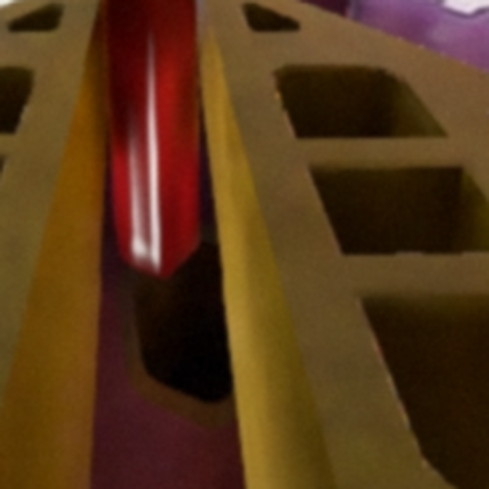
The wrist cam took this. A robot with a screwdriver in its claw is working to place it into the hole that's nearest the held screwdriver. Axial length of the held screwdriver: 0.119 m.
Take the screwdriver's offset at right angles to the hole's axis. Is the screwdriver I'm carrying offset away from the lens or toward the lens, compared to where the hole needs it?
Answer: It's offset away from the lens.
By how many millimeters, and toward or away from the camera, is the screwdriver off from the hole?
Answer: 3.1 mm away from the camera.
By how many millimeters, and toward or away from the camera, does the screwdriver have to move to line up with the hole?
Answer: 3.1 mm toward the camera.
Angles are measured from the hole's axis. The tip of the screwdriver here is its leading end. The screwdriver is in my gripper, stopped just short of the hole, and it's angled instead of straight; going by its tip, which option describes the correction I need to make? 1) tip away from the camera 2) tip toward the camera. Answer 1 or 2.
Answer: 1
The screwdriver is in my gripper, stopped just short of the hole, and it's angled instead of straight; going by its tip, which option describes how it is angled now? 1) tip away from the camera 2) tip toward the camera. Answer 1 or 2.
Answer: 2
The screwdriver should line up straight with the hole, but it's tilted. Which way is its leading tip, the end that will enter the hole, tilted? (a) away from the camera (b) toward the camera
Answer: b
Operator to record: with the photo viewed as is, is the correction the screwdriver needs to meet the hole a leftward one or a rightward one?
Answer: Rightward
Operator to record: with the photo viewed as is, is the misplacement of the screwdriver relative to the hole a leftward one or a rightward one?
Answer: Leftward
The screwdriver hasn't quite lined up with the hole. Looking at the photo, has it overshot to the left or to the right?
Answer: It has overshot to the left.
